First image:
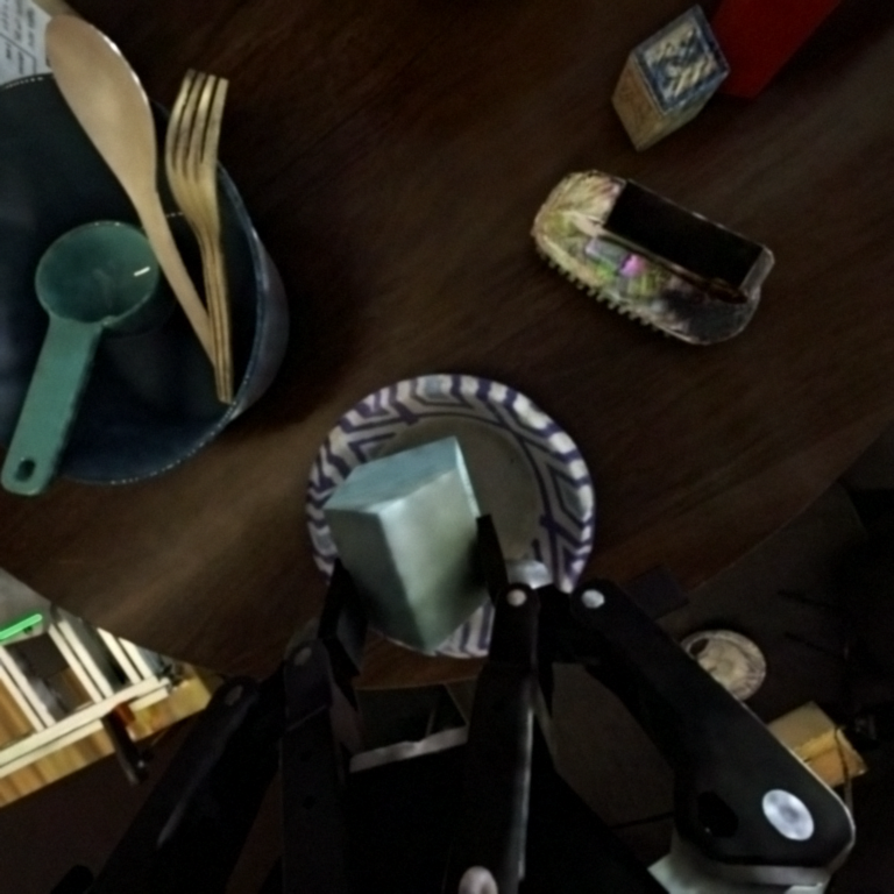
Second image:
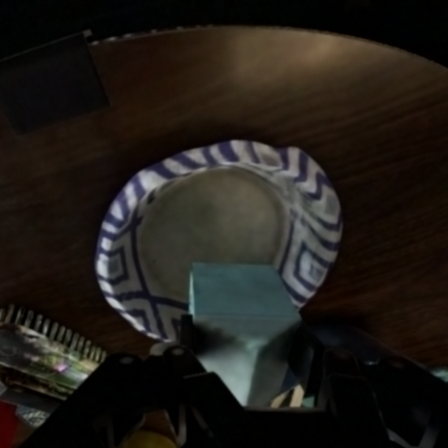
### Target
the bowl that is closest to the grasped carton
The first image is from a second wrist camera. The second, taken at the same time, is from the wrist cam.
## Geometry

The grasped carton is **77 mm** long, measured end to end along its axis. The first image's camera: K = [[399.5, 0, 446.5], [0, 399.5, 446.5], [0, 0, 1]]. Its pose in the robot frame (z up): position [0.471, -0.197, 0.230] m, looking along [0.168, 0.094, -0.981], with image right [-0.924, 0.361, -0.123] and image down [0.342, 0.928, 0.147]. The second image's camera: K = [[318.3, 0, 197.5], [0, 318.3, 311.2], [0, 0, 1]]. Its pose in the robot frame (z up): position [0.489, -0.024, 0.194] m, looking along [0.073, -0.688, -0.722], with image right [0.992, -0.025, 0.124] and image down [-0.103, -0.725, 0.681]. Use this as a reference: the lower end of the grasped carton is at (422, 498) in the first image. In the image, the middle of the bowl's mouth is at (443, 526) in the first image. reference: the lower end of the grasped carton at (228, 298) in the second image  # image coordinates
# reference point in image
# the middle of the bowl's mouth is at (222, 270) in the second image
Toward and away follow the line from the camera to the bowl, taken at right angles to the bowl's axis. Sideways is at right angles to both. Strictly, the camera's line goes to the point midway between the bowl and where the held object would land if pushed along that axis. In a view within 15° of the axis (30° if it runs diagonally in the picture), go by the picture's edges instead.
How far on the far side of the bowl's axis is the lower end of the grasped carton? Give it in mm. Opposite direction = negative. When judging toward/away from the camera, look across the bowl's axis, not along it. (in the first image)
-10
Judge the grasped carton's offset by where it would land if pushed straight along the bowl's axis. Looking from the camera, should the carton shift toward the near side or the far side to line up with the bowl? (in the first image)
Far side
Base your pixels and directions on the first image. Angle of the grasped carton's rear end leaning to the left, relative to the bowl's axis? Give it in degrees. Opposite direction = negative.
-8
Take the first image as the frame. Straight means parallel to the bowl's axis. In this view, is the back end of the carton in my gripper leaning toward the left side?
No
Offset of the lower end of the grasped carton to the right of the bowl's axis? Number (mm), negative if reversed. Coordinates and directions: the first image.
-16
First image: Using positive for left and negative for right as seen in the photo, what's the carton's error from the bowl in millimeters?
+16 mm
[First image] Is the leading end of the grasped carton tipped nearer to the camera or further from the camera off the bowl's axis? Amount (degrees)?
Nearer, 1 degree
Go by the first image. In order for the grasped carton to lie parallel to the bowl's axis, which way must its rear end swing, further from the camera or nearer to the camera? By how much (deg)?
Nearer, 1 degree
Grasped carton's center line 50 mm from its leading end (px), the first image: (413, 547)
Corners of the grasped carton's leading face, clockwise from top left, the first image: (356, 465), (455, 435), (485, 530), (390, 557)
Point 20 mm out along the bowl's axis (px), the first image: (437, 540)
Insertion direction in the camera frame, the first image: [0.12, -0.15, 0.98]
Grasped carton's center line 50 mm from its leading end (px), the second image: (239, 352)
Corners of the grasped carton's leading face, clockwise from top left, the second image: (190, 261), (273, 263), (260, 329), (188, 328)
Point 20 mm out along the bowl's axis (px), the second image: (228, 290)
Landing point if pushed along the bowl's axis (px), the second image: (226, 292)
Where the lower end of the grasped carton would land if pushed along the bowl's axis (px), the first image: (424, 495)
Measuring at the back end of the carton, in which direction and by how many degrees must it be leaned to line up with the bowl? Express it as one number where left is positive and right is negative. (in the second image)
-3°
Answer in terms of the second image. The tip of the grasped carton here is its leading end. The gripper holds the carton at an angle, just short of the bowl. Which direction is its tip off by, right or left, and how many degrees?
Right, 3 degrees
